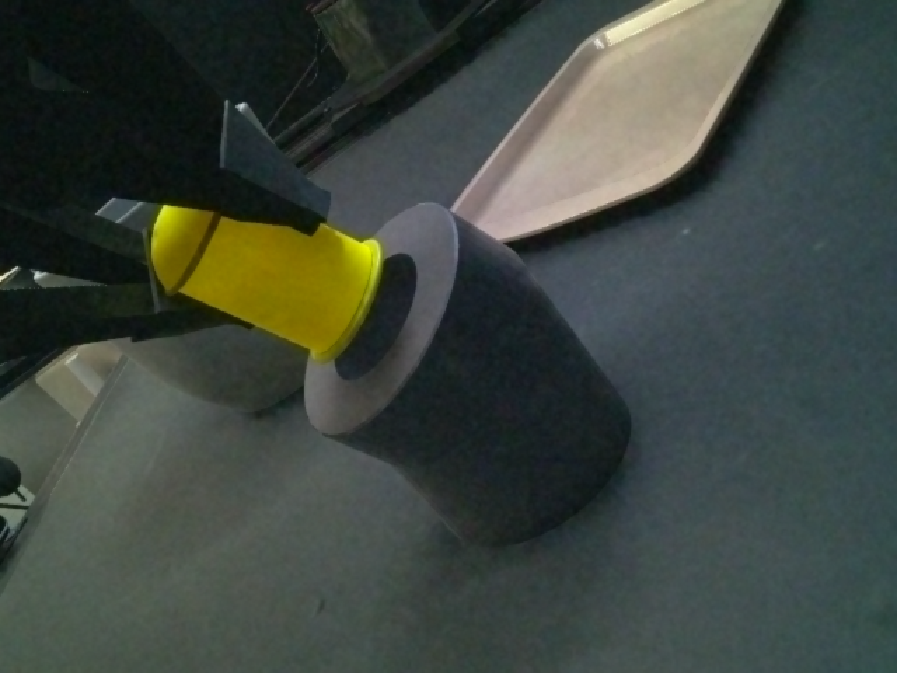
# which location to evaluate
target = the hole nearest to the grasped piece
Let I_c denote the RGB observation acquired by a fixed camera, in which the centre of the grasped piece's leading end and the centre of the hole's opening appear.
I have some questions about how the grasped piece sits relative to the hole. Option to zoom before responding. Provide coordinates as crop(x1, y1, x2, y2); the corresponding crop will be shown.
crop(140, 90, 530, 480)
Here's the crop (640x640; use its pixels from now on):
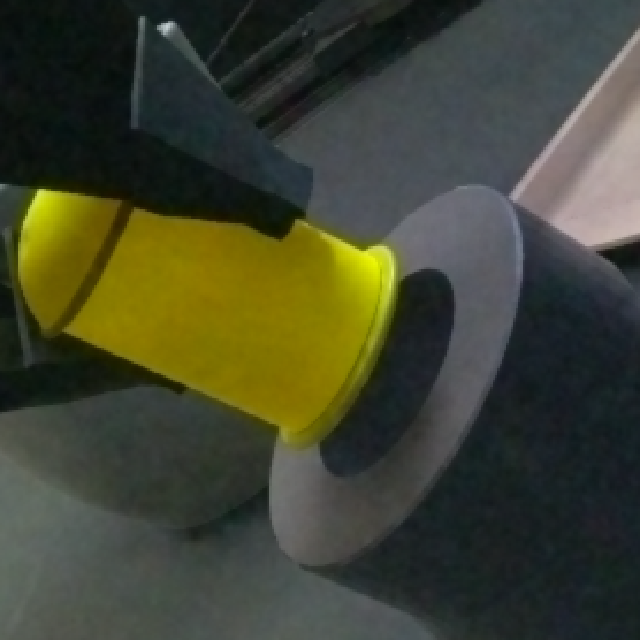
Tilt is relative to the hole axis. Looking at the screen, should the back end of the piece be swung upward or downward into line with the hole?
upward
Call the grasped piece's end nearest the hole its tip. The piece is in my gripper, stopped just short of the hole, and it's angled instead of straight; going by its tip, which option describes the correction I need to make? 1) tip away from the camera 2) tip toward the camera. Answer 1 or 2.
1
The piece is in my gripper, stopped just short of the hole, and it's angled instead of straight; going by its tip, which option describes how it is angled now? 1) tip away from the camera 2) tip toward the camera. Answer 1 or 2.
2
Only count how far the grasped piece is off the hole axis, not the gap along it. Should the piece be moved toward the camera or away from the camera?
away from the camera
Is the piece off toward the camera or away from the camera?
toward the camera
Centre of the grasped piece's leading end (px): (342, 349)
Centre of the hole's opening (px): (383, 371)
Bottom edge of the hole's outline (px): (330, 473)
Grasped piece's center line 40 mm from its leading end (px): (99, 234)
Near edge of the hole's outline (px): (429, 394)
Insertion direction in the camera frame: [0.77, 0.41, 0.49]
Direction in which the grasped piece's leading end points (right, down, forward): [0.82, 0.39, 0.42]
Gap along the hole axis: 9 mm
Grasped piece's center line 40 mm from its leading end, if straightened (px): (108, 227)
